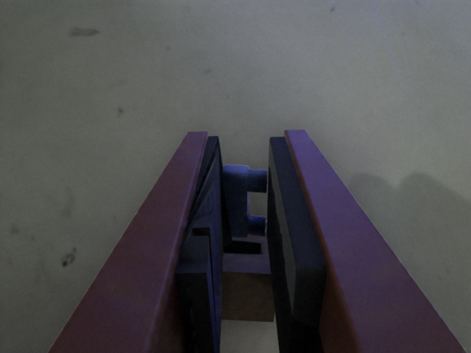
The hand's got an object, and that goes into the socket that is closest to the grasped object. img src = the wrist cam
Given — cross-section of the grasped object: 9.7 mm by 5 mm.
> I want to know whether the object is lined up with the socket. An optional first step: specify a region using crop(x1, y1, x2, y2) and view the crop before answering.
crop(150, 140, 340, 330)
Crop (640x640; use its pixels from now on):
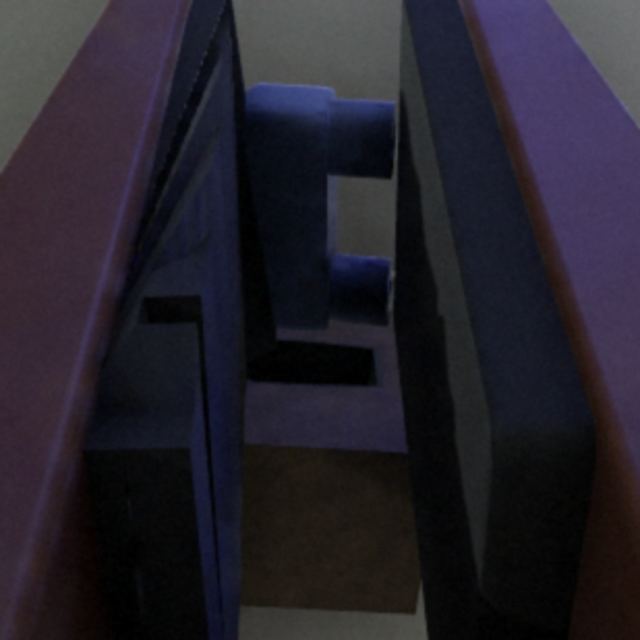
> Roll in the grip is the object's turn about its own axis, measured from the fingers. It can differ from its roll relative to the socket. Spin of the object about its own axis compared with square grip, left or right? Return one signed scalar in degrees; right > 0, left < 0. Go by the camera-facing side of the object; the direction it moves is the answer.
-8
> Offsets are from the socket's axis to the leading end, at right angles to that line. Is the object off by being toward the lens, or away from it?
Toward the lens, 7.6 mm.
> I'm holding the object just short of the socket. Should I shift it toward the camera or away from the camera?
I should shift it away from the camera.
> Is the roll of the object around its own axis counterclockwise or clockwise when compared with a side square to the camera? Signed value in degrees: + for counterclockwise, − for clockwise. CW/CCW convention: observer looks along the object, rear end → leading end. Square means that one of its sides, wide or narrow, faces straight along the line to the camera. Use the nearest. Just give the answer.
-9
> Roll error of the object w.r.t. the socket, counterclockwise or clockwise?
clockwise
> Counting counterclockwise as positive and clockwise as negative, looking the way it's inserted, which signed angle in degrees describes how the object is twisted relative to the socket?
-10°
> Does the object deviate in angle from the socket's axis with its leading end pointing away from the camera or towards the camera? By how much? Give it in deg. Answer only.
away, 12°
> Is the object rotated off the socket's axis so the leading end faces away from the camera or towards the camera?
away
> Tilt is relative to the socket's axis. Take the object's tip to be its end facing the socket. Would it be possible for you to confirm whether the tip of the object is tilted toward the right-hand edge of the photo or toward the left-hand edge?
It is tilted toward the right-hand edge.
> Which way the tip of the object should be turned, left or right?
It should be turned to the left.
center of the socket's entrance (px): (310, 362)
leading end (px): (320, 317)
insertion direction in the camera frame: [-0.08, 0.93, 0.37]
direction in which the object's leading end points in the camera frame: [0.03, 0.84, 0.54]
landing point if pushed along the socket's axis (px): (309, 421)
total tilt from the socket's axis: 13°
